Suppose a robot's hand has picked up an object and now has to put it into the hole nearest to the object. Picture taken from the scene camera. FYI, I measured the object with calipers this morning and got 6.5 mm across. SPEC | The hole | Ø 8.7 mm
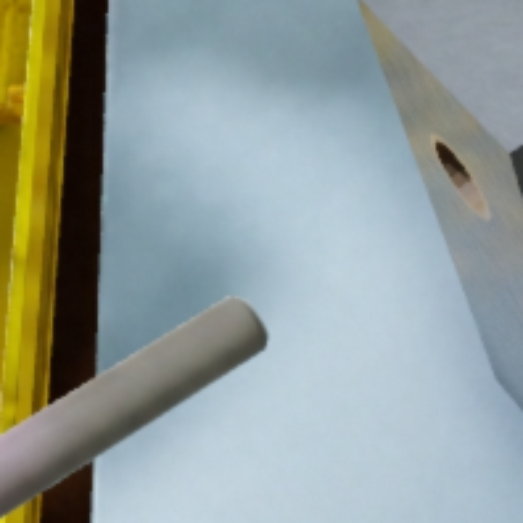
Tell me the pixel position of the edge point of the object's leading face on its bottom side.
(274,344)
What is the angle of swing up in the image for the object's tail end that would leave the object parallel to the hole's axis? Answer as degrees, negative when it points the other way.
-1
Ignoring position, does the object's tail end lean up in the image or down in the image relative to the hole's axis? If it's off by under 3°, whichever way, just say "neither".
neither
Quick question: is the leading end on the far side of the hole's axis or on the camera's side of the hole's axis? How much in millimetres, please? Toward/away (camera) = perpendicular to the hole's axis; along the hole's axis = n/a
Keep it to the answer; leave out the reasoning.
Far side, 9 mm
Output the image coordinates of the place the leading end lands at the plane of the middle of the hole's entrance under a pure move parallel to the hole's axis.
(450,193)
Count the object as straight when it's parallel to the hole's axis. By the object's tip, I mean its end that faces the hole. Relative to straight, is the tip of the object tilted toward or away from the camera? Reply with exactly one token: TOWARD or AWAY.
AWAY
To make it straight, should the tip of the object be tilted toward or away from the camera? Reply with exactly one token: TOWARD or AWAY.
TOWARD
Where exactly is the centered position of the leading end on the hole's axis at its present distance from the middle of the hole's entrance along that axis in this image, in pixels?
(255,307)
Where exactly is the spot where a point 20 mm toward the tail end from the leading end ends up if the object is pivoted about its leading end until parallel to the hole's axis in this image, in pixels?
(62,441)
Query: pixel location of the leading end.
(256,317)
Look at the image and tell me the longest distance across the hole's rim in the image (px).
85 px
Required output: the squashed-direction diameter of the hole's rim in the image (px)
18 px
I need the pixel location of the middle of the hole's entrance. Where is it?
(460,177)
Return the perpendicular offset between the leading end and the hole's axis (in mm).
9 mm
